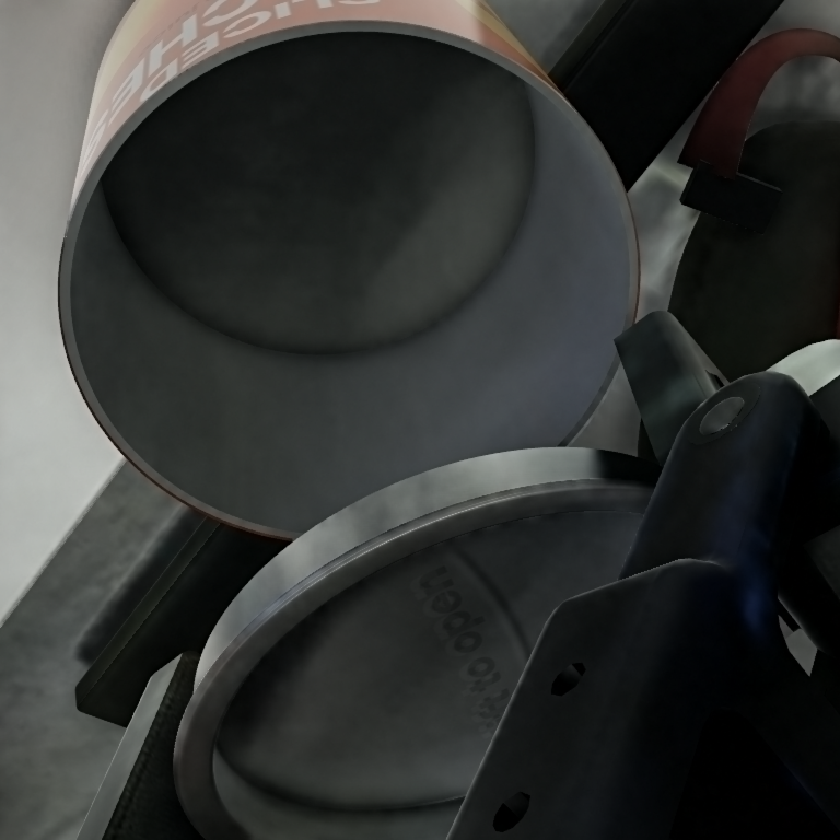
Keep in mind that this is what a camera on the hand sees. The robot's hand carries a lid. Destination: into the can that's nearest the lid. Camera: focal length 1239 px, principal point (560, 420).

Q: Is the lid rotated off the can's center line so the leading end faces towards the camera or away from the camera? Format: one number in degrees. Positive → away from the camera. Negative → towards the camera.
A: -13
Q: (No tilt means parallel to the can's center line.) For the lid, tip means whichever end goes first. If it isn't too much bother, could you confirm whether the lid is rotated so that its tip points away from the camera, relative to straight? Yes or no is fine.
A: No
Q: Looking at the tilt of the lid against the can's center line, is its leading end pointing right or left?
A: Left
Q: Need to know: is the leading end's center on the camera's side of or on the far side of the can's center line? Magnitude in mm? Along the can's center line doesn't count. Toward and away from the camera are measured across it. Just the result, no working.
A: Far side, 31.3 mm
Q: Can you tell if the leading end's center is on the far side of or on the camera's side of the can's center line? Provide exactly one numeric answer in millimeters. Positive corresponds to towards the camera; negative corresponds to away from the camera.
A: -31.3
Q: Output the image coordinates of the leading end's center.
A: (475, 649)
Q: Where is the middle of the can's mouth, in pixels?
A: (365, 310)
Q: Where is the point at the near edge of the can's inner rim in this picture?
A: (289, 35)
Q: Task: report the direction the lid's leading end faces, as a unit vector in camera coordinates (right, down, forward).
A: [-0.34, -0.66, 0.67]
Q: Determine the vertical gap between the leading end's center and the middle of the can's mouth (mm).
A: 24.0 mm
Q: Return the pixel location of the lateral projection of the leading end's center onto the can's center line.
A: (393, 420)
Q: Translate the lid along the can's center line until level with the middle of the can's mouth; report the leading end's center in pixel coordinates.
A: (440, 522)
